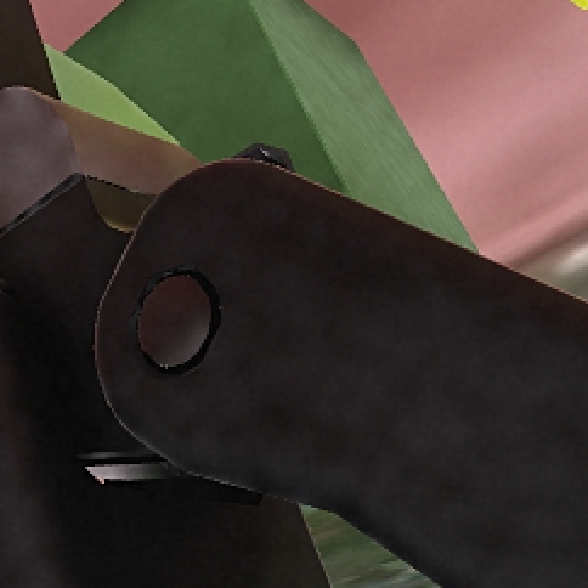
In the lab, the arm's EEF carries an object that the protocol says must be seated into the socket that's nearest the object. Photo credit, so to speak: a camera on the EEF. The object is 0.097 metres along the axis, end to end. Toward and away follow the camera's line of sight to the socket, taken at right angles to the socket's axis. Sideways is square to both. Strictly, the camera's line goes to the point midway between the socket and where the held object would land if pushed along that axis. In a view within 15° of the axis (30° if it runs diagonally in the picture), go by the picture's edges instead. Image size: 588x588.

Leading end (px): [177, 147]
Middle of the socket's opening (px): [253, 190]
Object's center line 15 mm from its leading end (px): [99, 115]
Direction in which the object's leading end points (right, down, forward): [0.62, 0.26, 0.74]
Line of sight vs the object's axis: 38°

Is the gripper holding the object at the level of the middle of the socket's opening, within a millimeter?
No
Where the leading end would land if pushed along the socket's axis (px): [262, 194]

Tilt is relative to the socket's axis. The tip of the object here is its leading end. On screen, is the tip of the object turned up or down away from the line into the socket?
up

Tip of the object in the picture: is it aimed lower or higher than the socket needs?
higher

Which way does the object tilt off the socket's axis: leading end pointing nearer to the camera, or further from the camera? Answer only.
Further

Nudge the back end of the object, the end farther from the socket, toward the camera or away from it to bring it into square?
Away from it

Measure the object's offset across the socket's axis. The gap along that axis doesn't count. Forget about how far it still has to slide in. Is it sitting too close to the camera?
Yes

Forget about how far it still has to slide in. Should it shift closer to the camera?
No
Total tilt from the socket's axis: 7°
